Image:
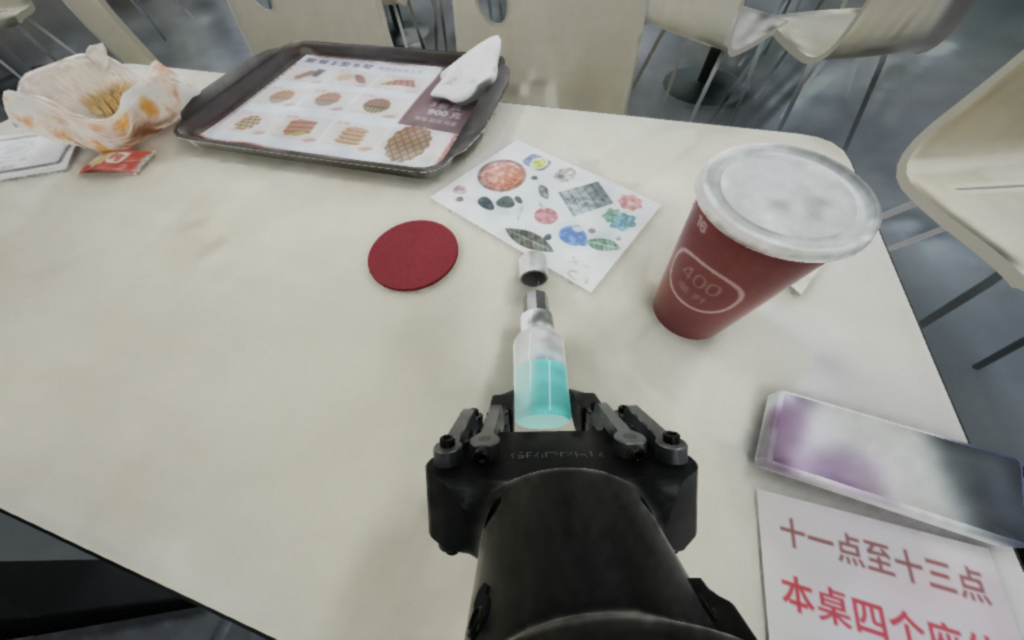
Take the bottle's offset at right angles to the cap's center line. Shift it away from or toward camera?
Away

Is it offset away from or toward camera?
Toward

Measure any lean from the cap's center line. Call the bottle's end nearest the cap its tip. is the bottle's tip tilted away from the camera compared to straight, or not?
yes

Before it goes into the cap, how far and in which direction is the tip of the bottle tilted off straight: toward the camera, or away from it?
5° away from the camera

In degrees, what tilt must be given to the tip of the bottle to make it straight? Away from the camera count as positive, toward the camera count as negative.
-5°
